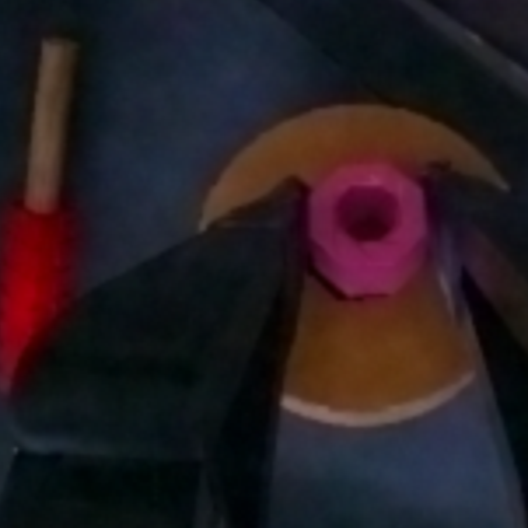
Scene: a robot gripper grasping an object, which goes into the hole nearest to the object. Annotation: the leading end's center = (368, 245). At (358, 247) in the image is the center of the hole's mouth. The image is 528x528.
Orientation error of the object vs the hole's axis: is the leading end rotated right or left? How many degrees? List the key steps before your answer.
Leading end at (368, 245)
10 mm back along its center line: (367, 221)
If it were straight, that would be at (368, 225)
The difference has a component of 0.4 px left
At about 5.73 px/mm, that's 0.4 / 5.73 = 0.1 mm
Its back end leans asin(0.1 / 10) = 1° that way, so its leading end points right
So: 1° right

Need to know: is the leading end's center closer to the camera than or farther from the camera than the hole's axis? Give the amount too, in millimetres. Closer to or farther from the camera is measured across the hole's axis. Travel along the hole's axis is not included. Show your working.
Leading end at (368, 245), hole at (358, 247)
Gap along the axis ≈ 3.2 mm
Pushed straight in, it lands at (368, 251)
Its miss has a component of 5.1 px closer to the camera
Scale that way ≈ 4.91 px/mm
Offset = 5.1 / 4.91 = 1.0 mm
So: 1.0 mm closer

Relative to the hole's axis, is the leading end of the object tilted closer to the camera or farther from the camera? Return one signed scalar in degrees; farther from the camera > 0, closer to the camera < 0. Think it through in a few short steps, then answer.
Leading end at (368, 245)
10 mm back along its center line: (367, 221)
If it were straight, that would be at (368, 225)
The difference has a component of 4.7 px farther from the camera
At about 5.27 px/mm, that's 4.7 / 5.27 = 0.9 mm
Its back end leans asin(0.9 / 10) = 5° that way, so its leading end points closer to the camera
So: -5
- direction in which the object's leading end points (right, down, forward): [0.03, 0.62, 0.79]
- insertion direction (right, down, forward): [0.03, 0.54, 0.84]
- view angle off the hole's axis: 21°
